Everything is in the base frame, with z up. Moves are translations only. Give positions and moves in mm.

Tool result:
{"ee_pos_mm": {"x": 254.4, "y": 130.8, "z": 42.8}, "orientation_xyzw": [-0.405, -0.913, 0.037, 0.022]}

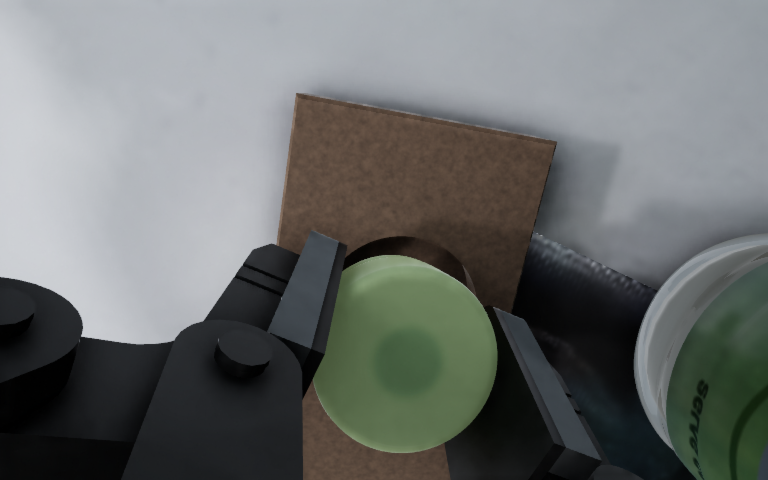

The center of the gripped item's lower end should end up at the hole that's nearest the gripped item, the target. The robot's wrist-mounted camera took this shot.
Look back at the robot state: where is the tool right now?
{"x": 254.4, "y": 130.8, "z": 42.8}
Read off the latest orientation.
[-0.405, -0.913, 0.037, 0.022]
